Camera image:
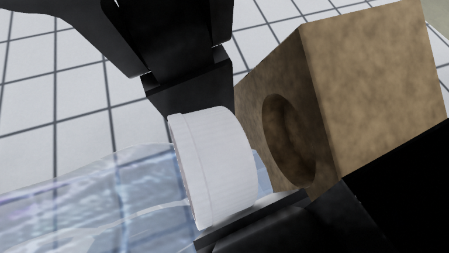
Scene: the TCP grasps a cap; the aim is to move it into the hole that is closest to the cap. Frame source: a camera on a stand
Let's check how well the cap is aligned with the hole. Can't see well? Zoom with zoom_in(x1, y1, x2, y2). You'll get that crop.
zoom_in(100, 10, 340, 250)
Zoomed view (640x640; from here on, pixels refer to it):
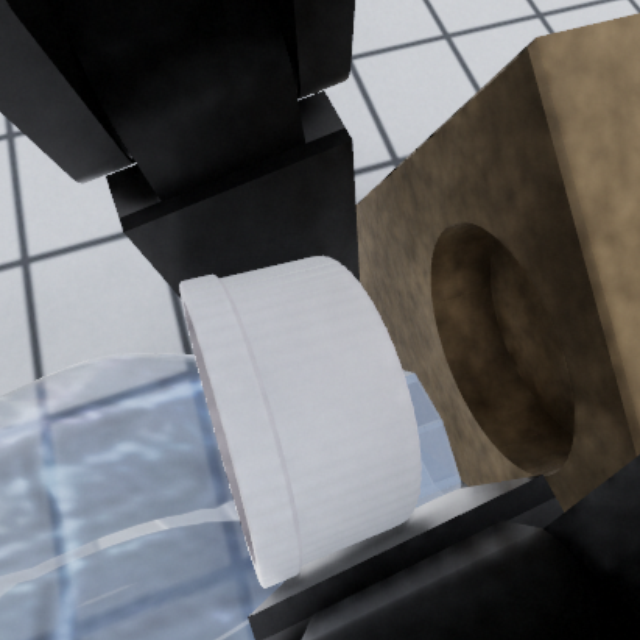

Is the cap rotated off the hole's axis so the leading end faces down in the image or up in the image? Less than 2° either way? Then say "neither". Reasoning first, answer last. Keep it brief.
Leading end at [358, 384]
10 mm back along its center line: [275, 410]
If it were straight, that would be at [274, 412]
The difference has a component of 1.0 px up in the image
At about 9.09 px/mm, that's 1.0 / 9.09 = 0.1 mm
Its tail end leans asin(0.1 / 10) = 1° that way, so its leading end points down in the image
Answer: neither

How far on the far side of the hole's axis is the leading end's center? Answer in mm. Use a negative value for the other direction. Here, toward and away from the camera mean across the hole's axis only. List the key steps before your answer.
Leading end at [358, 384], hole at [487, 348]
Gap along the axis ≈ 17.2 mm
Pushed straight in, it lands at [491, 340]
Its miss has a component of 6.1 px toward the camera
Scale that way ≈ 3.42 px/mm
Offset = 6.1 / 3.42 = 1.8 mm
Answer: -1.8

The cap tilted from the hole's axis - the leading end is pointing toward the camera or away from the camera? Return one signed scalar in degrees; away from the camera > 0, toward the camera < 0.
8

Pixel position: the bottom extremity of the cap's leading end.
[401, 518]
